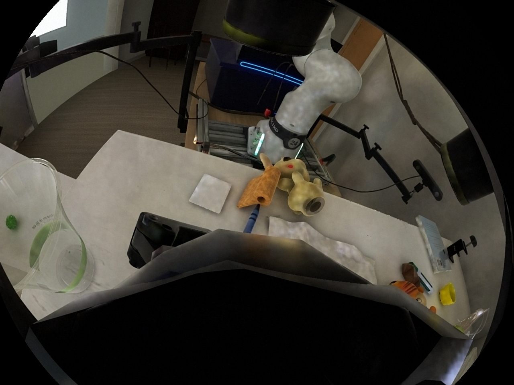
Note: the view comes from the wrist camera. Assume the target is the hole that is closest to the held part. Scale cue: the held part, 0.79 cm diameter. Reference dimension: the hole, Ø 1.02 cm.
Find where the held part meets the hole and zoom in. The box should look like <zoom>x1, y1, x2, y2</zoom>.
<zoom>200, 150, 300, 250</zoom>
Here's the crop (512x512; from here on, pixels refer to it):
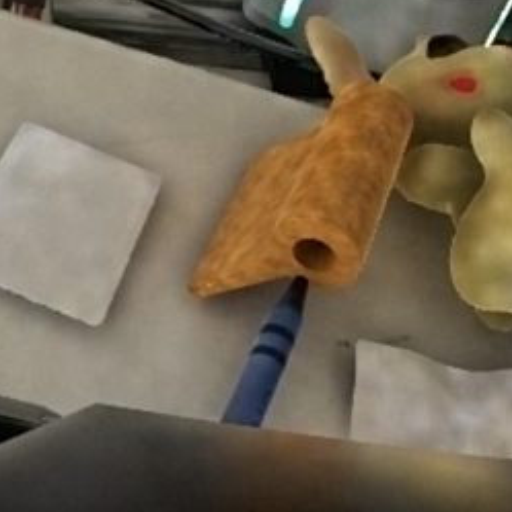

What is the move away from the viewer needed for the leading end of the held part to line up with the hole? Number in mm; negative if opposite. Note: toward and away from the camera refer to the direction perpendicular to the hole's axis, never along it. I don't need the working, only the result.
-7

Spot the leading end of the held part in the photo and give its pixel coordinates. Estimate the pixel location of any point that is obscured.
[302, 279]

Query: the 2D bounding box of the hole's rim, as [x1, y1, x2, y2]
[292, 238, 336, 271]

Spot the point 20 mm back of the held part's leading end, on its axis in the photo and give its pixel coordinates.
[273, 346]

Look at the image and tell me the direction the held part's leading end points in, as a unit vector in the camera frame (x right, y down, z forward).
[0.31, -0.66, 0.68]

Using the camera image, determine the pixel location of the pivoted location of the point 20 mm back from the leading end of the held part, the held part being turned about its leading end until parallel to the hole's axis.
[273, 346]

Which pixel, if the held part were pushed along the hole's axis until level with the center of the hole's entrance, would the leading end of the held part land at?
[304, 272]
